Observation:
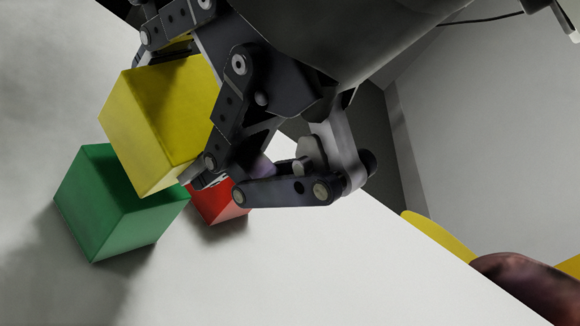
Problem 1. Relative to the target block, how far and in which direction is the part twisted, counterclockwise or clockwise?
It's twisted 5° counterclockwise.
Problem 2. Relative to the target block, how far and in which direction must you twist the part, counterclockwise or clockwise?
Twist it 5° clockwise.
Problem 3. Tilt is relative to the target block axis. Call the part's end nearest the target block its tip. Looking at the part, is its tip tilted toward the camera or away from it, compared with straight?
away
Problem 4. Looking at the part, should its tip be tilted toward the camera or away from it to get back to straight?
toward
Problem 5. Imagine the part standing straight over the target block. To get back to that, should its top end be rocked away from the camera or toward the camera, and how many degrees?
Away from the camera, 24 degrees.
